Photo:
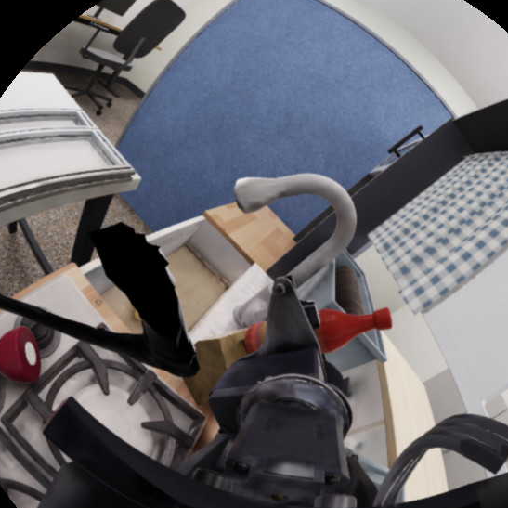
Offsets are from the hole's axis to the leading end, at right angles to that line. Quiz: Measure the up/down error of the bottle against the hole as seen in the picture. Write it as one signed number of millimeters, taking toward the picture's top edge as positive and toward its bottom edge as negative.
+11.3 mm

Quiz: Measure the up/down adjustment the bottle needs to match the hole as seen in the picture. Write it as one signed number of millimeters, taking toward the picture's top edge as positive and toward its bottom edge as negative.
-11.3 mm

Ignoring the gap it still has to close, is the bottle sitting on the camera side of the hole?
Yes

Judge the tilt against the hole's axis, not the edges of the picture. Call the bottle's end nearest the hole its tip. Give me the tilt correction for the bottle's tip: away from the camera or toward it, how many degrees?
Away from the camera, 5°

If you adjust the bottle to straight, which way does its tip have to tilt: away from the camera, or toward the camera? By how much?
Away from the camera, 5 degrees

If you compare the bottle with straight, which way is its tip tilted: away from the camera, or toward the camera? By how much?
Toward the camera, 5 degrees

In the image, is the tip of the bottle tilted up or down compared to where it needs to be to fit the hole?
down

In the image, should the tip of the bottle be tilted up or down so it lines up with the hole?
up

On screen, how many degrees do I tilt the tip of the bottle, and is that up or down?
2°, up
